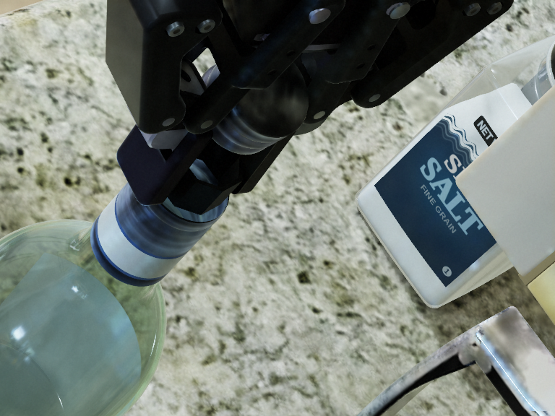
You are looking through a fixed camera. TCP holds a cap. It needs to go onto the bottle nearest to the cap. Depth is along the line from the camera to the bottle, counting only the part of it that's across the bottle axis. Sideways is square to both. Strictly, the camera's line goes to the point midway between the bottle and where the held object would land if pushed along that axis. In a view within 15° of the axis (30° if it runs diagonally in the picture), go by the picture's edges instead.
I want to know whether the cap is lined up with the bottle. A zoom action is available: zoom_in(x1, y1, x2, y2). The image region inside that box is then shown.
zoom_in(120, 50, 300, 230)
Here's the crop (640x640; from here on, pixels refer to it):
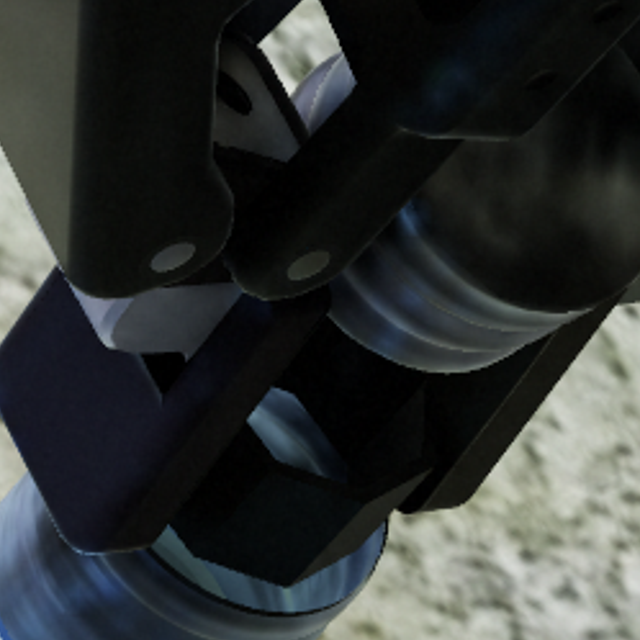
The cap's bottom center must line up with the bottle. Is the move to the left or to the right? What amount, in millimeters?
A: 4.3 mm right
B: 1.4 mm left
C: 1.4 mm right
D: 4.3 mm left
A
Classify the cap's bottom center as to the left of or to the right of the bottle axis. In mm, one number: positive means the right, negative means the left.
-4.3
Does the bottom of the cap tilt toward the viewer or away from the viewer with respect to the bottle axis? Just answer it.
away
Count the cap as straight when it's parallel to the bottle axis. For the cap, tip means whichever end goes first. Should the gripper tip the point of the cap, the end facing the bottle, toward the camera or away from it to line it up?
Toward the camera
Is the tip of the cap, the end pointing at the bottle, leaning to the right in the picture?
No
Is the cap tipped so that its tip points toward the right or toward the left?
Its tip points toward the left.
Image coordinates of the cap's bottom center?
(411, 210)
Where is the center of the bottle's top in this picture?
(324, 382)
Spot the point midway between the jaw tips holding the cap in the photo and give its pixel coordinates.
(216, 435)
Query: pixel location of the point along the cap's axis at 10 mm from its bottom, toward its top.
(476, 172)
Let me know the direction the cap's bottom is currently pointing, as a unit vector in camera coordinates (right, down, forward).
[-0.57, 0.29, 0.77]
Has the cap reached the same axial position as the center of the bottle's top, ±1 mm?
no
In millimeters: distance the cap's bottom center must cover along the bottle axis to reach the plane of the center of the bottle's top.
24.5 mm
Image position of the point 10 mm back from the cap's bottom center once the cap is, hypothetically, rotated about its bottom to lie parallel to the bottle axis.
(466, 148)
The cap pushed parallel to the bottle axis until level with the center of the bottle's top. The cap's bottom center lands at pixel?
(280, 359)
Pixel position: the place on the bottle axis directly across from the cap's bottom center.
(456, 235)
